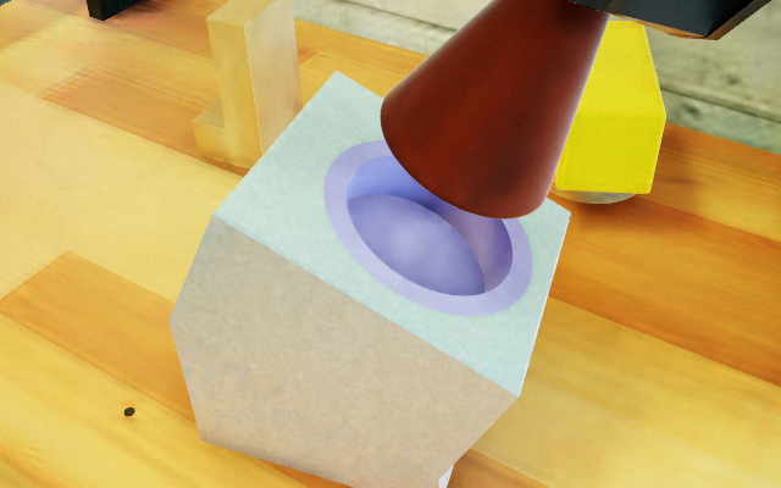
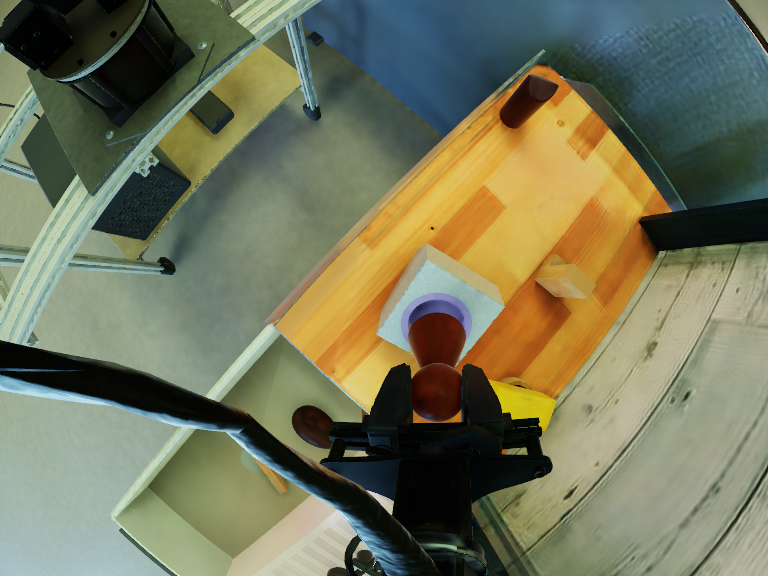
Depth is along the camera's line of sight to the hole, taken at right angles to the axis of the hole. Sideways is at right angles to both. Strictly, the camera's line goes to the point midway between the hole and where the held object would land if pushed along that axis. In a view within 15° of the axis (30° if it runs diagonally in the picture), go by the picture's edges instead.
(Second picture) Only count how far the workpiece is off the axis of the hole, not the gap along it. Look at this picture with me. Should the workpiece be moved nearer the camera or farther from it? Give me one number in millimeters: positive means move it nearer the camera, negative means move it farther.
-3.5 mm
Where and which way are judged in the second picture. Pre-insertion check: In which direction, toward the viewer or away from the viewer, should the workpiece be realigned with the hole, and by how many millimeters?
Away from the viewer, 3.5 mm
